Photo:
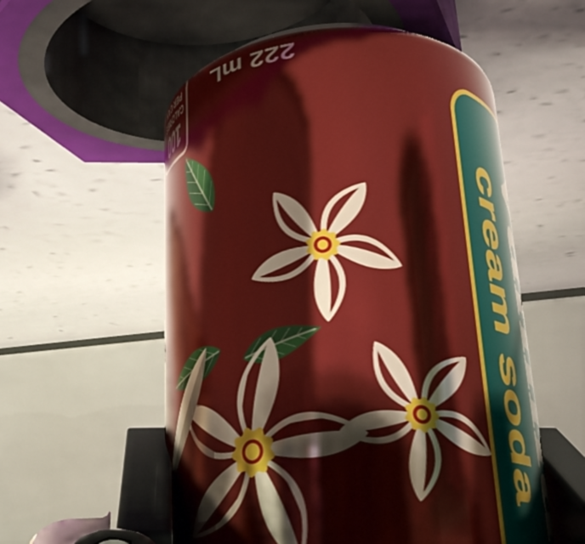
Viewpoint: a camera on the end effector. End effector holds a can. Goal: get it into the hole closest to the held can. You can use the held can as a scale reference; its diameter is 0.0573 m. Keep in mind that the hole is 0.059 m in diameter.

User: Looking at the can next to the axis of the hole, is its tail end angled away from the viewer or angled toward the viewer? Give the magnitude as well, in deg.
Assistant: 2° toward
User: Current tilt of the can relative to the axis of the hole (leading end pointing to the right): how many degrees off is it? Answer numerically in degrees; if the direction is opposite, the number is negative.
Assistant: +1
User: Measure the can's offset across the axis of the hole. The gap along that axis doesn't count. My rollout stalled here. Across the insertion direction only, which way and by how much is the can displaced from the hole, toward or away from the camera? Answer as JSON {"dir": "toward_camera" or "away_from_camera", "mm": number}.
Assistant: {"dir": "away_from_camera", "mm": 5.6}
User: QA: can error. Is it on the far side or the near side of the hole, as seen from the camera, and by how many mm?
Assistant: Far side, 5.6 mm
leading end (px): (322, 95)
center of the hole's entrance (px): (209, 69)
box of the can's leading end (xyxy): [189, 16, 462, 156]
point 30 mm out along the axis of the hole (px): (216, 225)
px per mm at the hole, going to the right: 5.6
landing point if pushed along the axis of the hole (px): (321, 75)
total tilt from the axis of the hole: 2°
